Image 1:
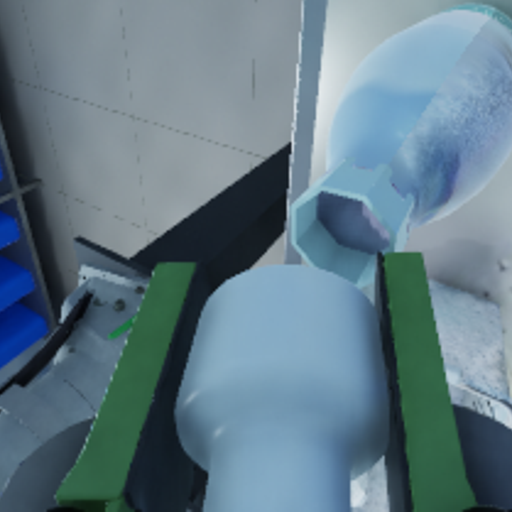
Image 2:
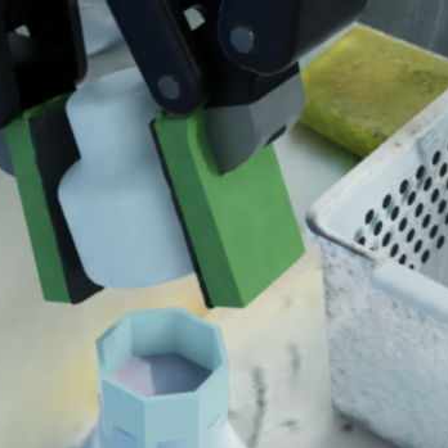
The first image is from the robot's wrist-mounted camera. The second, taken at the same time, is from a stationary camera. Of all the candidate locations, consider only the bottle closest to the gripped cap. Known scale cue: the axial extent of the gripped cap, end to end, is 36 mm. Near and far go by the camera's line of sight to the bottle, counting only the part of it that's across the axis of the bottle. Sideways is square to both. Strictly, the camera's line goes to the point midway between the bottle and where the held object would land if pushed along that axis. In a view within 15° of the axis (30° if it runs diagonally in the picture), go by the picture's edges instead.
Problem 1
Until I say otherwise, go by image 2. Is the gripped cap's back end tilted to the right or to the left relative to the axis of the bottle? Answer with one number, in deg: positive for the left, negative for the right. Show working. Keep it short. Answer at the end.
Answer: Leading end at (169, 248)
30 mm back along its center line: (119, 113)
If it were straight, that would be at (169, 127)
The difference has a component of 50.2 px to the left
At about 5.31 px/mm, that's 50.2 / 5.31 = 9.5 mm
Its back end leans asin(9.5 / 30) = 18° that way, so its leading end points to the right
=> +18
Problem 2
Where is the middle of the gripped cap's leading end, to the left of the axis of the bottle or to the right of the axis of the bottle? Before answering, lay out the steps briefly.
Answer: Leading end at (169, 248), bottle at (162, 352)
Gap along the axis ≈ 26.7 mm
Pushed straight on, it lands at (168, 341)
Its miss has a component of 6.9 px to the right
Scale that way ≈ 4.68 px/mm
Offset = 6.9 / 4.68 = 1.5 mm
=> right
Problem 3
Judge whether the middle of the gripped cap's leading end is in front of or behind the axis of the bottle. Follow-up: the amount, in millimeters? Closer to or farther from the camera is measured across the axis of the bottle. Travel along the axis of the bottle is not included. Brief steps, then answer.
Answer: Image 2: leading end at (169, 248), bottle at (162, 352)
Image 1: leading end at (290, 328), bottle at (339, 239)
Let g be the gap along the axis, d the offset away from image 2's camera, and s the offset to the right in image 2
s ≈ 1.5 mm
In image 2 it looks 20.9 mm out along the axis: 0.7 g + 0.72 d = 20.9
In image 1 it looks 2.1 mm across the axis (right is positive): 0.88 d - 0.47 s = 2.1
Solving: g = 26.6 mm, d = 3.2 mm
=> behind, 3.2 mm
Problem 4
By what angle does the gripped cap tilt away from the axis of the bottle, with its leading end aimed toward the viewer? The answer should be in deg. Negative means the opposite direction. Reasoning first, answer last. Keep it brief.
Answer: If it were straight, the gripped cap would be seen about 49° from end-on
It's seen about 67° from end-on
Its back end leans 67 - 49 = 18° away from the viewer, so its leading end points toward the viewer
=> +18
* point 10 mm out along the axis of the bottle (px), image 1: (322, 263)
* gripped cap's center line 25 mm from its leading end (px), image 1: (280, 473)
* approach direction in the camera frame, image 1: [0.44, -0.38, 0.82]
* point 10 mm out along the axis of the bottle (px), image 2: (161, 318)
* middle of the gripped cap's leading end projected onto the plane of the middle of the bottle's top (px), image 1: (341, 251)
